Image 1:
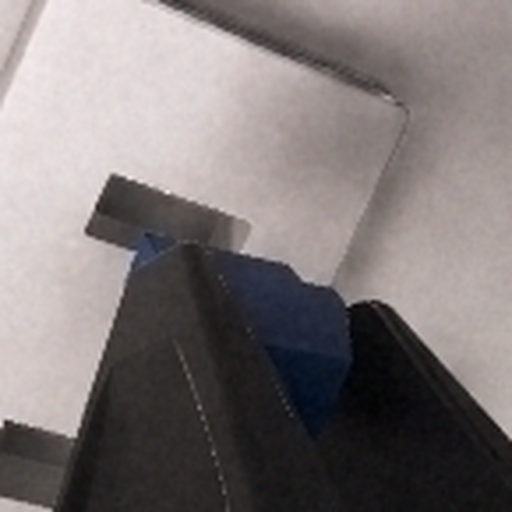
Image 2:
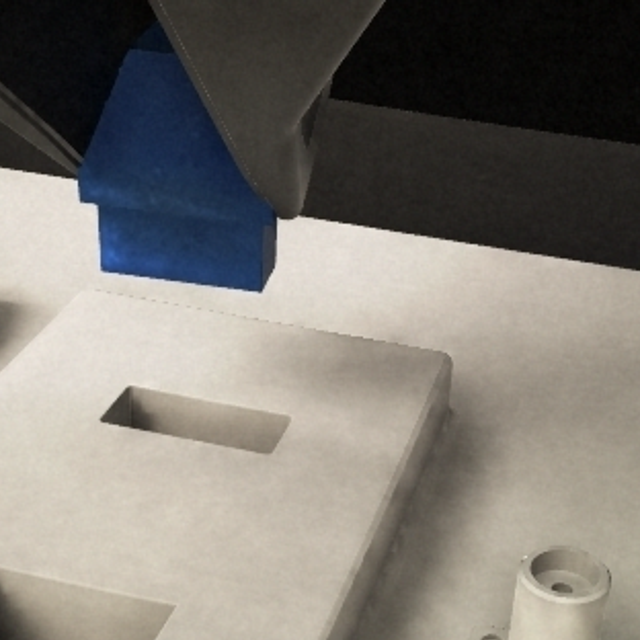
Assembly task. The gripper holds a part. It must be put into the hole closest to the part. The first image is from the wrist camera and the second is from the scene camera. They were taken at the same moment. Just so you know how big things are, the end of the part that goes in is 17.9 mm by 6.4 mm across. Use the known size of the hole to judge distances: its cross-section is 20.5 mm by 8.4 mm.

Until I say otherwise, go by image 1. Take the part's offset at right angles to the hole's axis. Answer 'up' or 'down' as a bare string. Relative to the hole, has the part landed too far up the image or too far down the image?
up
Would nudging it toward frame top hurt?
Yes
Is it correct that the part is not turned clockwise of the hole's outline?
Yes
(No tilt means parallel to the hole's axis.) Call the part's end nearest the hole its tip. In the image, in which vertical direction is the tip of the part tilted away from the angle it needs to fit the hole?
Up
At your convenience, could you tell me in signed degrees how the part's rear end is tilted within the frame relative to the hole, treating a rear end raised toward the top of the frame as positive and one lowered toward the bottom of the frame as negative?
-2°
